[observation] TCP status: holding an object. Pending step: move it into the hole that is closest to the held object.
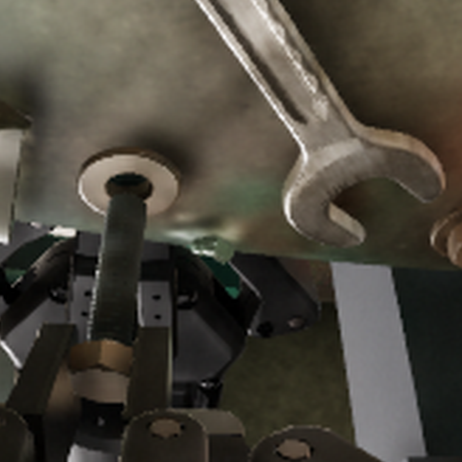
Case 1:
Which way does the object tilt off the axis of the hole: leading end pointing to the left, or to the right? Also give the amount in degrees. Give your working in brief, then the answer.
Leading end at [127, 204]
30 mm back along its center line: [112, 315]
If it were straight, that would be at [121, 317]
The difference has a component of 9.0 px to the left
At about 4.97 px/mm, that's 9.0 / 4.97 = 1.8 mm
Its back end leans asin(1.8 / 30) = 3° that way, so its leading end points to the right
=> right, 3°

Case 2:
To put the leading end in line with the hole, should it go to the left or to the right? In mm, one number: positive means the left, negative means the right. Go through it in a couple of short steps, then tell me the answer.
Leading end at [127, 204], hole at [129, 188]
Gap along the axis ≈ 3.3 mm
Pushed straight in, it lands at [128, 192]
Its miss has a component of 0.5 px to the left
Scale that way ≈ 4.39 px/mm
Offset = 0.5 / 4.39 = 0.1 mm
=> -0.1

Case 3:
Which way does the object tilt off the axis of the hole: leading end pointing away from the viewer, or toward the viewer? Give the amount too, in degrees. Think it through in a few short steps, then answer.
If it were straight, the object would be seen about 50° from end-on
It's seen about 50° from end-on
Its back end leans 50 - 50 = 0°
=> 0°

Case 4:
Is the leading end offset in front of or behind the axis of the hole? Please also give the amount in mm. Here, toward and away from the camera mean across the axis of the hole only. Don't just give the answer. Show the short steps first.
Leading end at [127, 204], hole at [129, 188]
Gap along the axis ≈ 3.3 mm
Pushed straight in, it lands at [128, 192]
Its miss has a component of 4.4 px away from the viewer
Scale that way ≈ 2.84 px/mm
Offset = 4.4 / 2.84 = 1.5 mm
=> behind, 1.5 mm

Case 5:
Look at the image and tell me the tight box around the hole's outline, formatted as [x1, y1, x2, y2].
[104, 172, 153, 204]

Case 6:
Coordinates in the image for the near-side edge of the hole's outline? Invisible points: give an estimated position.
[130, 172]

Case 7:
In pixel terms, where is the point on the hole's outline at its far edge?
[128, 204]

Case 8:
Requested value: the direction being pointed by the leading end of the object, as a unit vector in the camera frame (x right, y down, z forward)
[0.05, -0.62, 0.78]

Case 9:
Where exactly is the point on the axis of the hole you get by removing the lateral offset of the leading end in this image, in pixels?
[128, 199]
